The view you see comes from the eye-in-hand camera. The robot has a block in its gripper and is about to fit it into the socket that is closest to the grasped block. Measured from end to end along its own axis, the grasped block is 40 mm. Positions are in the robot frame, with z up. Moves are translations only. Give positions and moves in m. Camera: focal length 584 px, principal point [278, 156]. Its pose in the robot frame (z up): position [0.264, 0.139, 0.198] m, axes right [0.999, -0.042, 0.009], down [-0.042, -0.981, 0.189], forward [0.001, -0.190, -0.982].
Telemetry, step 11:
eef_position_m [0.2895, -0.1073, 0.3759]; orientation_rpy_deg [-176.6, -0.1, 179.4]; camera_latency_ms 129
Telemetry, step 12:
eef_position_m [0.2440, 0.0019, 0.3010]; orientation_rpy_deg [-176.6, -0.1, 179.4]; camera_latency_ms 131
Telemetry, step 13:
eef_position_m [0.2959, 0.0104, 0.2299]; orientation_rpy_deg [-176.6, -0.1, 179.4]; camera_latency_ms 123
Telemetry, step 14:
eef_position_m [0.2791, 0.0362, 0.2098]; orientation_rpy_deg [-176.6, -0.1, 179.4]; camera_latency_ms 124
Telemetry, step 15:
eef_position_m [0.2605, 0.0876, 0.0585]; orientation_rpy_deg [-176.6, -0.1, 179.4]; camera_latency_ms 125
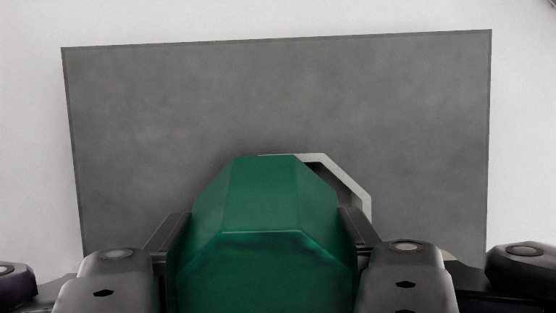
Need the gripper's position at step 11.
[0.2895, -0.1073, 0.3759]

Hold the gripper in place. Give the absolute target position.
[0.2605, 0.0876, 0.0585]

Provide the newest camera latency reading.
125 ms
